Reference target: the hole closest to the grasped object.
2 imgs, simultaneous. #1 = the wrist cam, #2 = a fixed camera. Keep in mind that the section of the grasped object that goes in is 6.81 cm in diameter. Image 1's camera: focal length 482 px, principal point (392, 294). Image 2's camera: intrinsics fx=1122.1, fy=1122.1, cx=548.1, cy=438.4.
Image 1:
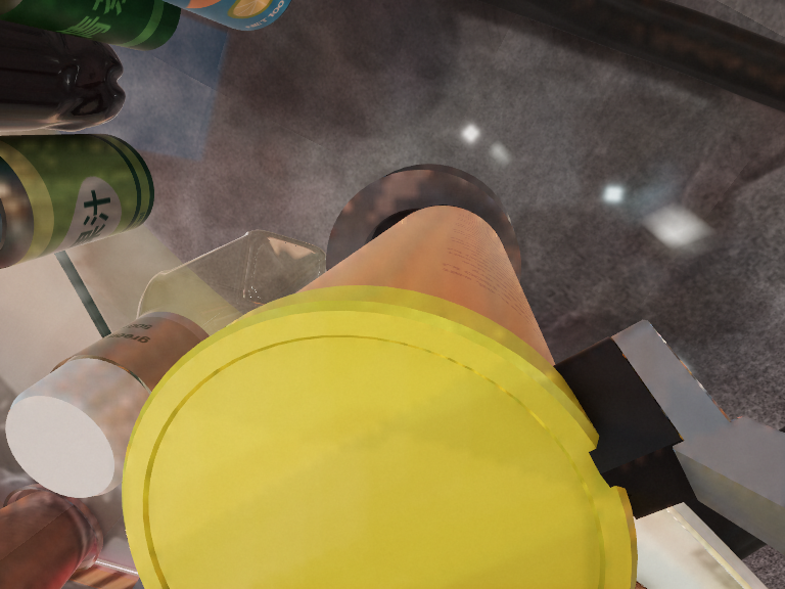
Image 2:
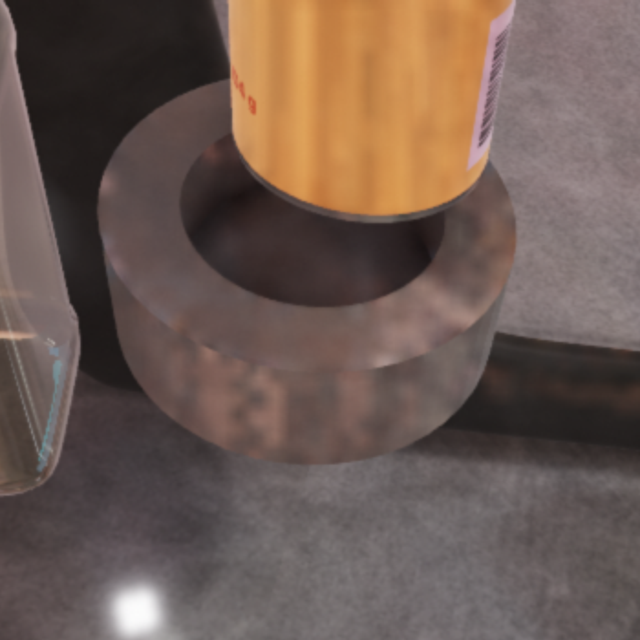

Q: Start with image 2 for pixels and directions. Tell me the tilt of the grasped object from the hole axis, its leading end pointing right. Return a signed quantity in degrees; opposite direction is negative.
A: 1
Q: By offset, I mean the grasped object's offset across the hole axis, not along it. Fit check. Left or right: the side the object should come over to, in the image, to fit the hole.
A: Left
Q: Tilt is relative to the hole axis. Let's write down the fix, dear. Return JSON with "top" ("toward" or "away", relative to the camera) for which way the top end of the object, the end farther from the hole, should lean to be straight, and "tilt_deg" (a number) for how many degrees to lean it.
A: {"top": "toward", "tilt_deg": 5}
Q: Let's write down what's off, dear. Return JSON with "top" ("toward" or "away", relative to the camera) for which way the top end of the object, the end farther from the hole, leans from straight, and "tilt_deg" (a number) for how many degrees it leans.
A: {"top": "away", "tilt_deg": 5}
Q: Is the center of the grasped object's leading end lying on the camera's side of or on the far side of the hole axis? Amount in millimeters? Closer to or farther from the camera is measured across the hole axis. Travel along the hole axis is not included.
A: far side, 9.7 mm
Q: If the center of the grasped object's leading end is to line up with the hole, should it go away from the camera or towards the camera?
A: towards
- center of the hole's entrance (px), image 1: (420, 270)
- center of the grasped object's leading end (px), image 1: (442, 269)
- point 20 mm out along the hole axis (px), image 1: (415, 281)
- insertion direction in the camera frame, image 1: [0.17, -0.32, 0.93]
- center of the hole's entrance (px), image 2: (315, 206)
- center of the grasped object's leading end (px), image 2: (362, 139)
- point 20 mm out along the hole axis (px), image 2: (318, 151)
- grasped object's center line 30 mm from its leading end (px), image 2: (370, 40)
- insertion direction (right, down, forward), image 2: [-0.20, 0.55, 0.81]
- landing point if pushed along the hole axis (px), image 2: (358, 186)
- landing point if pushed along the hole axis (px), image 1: (444, 261)
